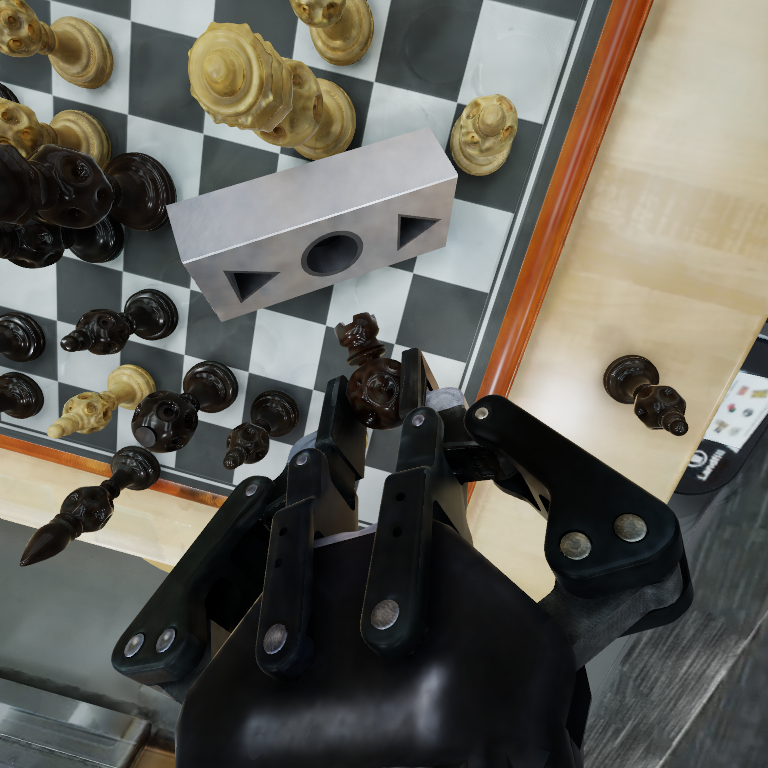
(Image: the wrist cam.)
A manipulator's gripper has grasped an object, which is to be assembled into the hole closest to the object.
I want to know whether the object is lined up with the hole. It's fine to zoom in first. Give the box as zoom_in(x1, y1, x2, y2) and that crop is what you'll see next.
zoom_in(230, 170, 570, 510)
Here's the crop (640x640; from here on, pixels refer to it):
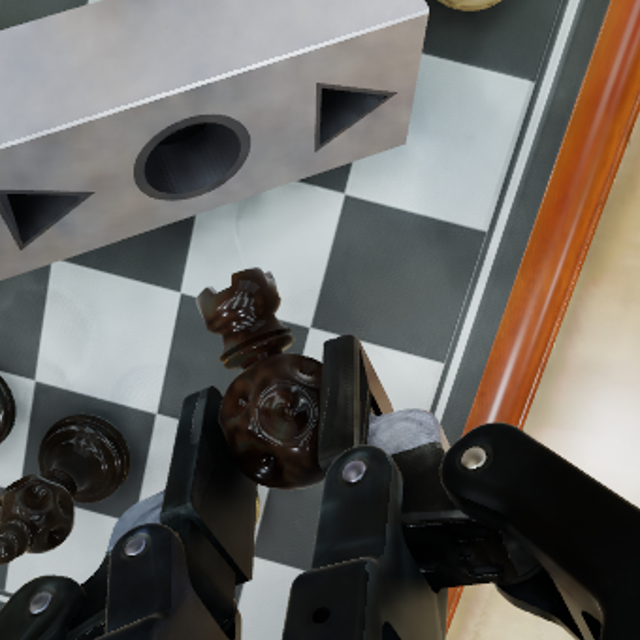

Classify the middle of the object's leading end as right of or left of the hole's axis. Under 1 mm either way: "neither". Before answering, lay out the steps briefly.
Leading end at [232, 284], hole at [192, 160]
Gap along the axis ≈ 33.1 mm
Pushed straight in, it lands at [179, 159]
Its miss has a component of 12.0 px left
Scale that way ≈ 4.62 px/mm
Offset = 12.0 / 4.62 = 2.6 mm
Final answer: left

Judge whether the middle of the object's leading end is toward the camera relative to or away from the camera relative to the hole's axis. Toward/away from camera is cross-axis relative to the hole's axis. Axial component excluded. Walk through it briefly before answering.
Leading end at [232, 284], hole at [192, 160]
Gap along the axis ≈ 33.1 mm
Pushed straight in, it lands at [179, 159]
Its miss has a component of 5.7 px toward the camera
Scale that way ≈ 2.91 px/mm
Offset = 5.7 / 2.91 = 2.0 mm
Final answer: toward

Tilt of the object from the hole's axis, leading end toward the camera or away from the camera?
toward
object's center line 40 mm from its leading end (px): [306, 467]
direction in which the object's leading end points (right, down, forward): [-0.37, -0.92, 0.15]
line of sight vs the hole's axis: 53°
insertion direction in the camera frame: [-0.37, -0.86, 0.35]
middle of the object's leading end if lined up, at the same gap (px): [246, 283]
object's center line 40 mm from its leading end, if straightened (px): [306, 459]
